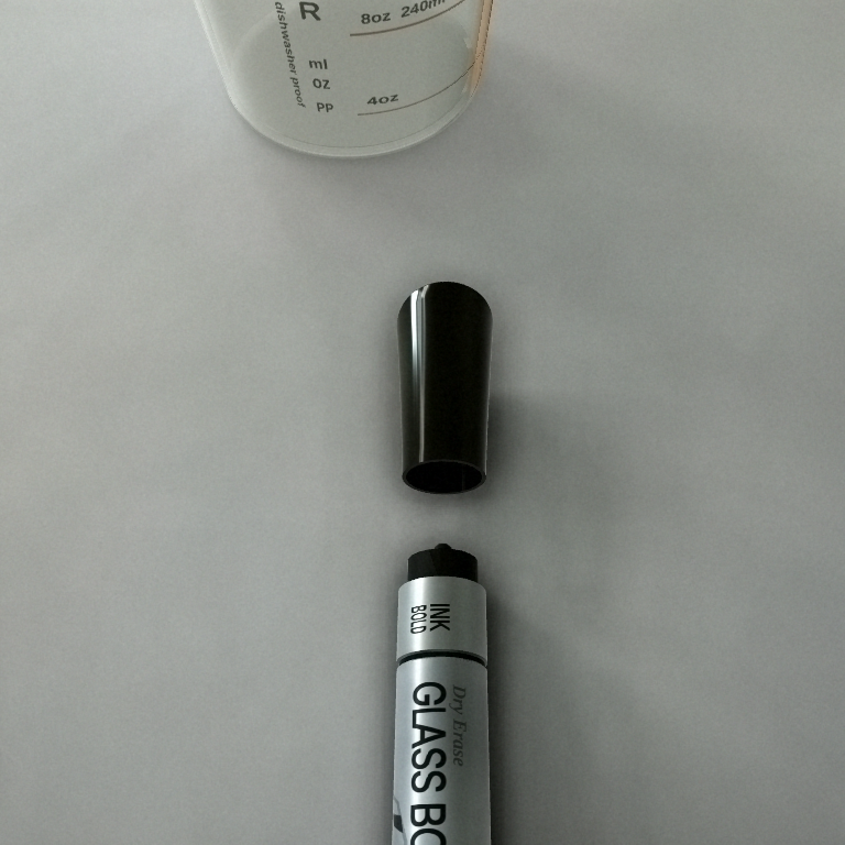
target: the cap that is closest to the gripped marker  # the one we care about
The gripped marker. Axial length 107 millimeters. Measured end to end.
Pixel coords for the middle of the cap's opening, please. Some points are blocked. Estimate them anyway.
(444, 477)
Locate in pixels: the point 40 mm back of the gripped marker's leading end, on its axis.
(441, 763)
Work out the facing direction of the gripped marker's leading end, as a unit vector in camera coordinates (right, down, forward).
[0.01, -0.86, 0.52]
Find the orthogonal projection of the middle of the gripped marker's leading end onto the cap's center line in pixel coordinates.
(443, 534)
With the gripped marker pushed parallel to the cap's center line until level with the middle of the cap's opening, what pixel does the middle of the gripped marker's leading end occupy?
(443, 487)
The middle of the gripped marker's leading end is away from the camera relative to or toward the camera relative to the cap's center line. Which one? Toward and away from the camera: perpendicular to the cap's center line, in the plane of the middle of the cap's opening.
away
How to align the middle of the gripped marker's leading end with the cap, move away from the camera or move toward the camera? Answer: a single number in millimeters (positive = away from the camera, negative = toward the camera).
-5
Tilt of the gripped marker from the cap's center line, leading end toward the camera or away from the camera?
away
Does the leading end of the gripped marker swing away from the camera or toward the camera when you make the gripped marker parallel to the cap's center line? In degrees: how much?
toward, 3°
